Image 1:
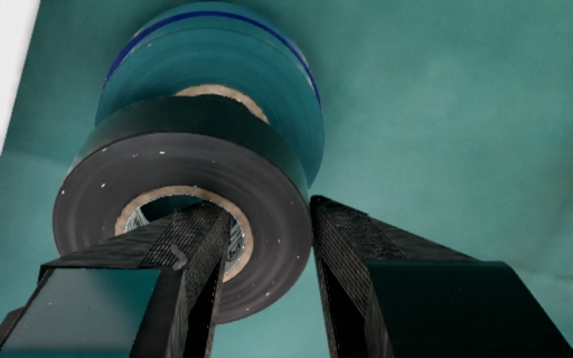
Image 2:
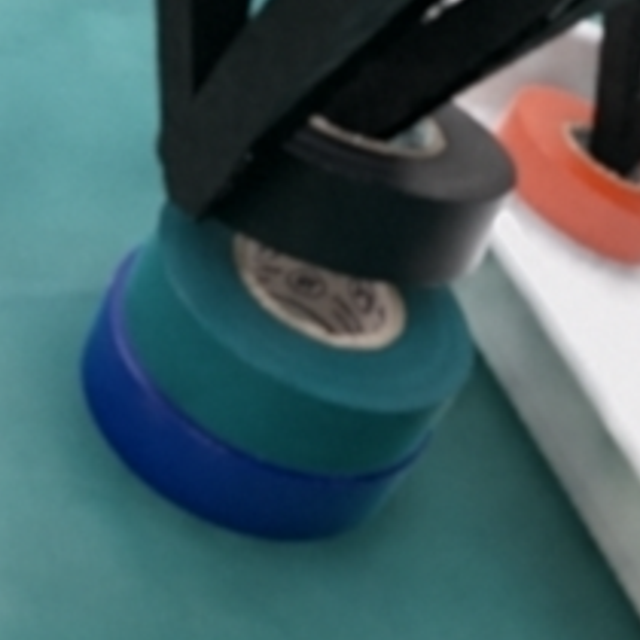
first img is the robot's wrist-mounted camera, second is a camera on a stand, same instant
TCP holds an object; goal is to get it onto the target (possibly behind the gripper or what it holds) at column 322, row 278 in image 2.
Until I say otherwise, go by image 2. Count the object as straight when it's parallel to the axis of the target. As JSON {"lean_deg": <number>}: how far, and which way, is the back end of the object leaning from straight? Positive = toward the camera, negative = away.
{"lean_deg": -5}
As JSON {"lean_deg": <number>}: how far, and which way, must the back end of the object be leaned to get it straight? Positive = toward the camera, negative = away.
{"lean_deg": 5}
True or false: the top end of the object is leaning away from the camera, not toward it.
True
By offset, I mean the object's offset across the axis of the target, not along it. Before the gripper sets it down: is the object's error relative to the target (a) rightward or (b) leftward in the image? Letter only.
b
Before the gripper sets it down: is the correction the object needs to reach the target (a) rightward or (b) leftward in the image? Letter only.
a
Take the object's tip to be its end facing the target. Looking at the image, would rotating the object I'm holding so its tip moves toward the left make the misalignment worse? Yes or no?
No
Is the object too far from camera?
Yes
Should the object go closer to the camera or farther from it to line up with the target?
Closer
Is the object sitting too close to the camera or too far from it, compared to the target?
Too far
